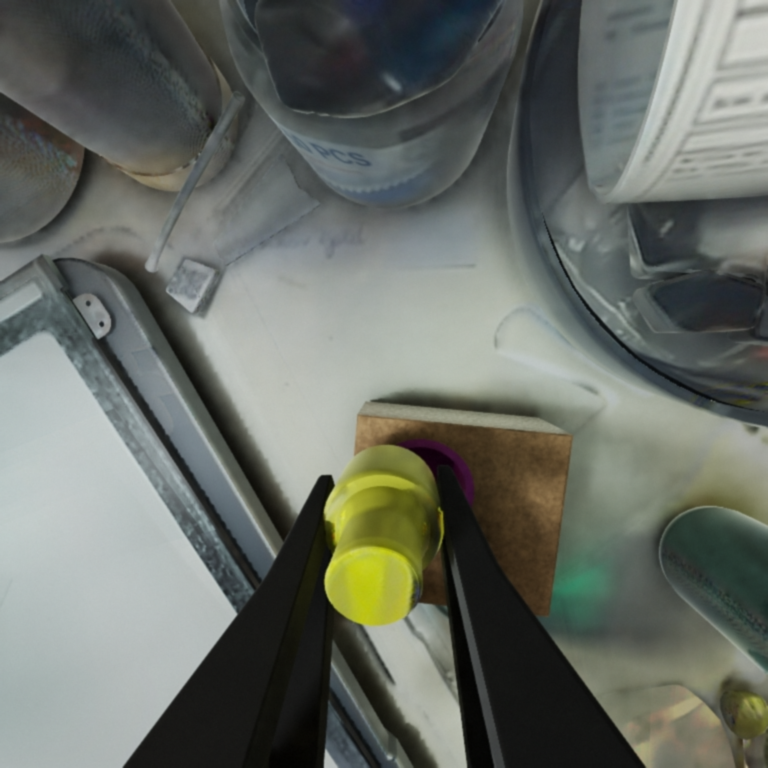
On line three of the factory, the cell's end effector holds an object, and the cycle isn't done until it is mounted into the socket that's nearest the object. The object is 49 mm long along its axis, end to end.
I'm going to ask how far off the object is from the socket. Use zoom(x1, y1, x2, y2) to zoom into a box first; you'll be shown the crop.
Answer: zoom(230, 340, 530, 640)
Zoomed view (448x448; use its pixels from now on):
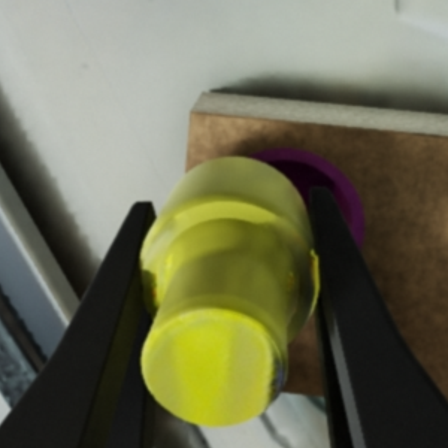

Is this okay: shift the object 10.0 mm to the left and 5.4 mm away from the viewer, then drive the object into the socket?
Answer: No. That move goes the wrong way. Move the object 10.0 mm to the right and 5.4 mm away from the viewer. Then slide it straight in.

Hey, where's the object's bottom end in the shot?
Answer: [235, 229]

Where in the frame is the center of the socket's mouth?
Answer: [284, 227]

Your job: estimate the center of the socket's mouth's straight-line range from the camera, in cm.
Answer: 14.1 cm

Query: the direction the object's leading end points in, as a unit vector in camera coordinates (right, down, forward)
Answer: [0.06, -0.08, 0.99]

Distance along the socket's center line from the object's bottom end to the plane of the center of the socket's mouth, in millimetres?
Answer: 15.3 mm

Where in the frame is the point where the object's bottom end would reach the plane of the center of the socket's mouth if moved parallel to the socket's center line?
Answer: [237, 204]

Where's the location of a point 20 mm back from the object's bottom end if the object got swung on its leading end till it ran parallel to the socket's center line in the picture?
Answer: [232, 272]

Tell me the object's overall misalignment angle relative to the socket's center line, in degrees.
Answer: 2
